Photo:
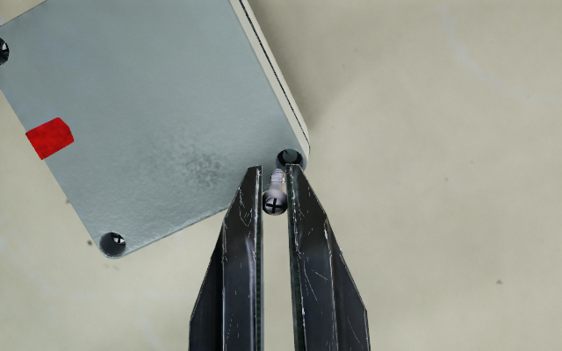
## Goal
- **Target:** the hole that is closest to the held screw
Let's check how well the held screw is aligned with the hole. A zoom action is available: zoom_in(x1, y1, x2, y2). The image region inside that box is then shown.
zoom_in(230, 130, 340, 240)
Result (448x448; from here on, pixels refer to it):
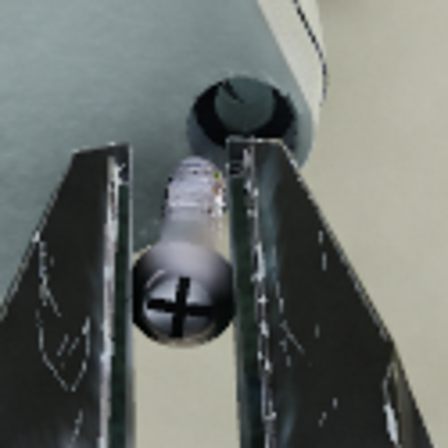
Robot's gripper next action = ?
Tilt the held screw's back end 5° toward the top of the picture, pivoting on its leading end. Move the held screw 3.2 mm to the right and 3.2 mm toward the top of the picture. Then slide it straight in.
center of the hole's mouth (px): (241, 131)
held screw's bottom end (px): (196, 180)
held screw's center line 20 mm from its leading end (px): (183, 283)
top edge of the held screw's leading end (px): (196, 153)
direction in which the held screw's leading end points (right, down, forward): [0.04, -0.34, 0.94]
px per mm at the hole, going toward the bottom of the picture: 13.0
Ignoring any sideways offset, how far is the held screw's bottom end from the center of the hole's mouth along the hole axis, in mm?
Hard to tell when looking along the axis: about 0 to 6 mm. A side view would help.
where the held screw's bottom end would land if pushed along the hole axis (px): (197, 172)
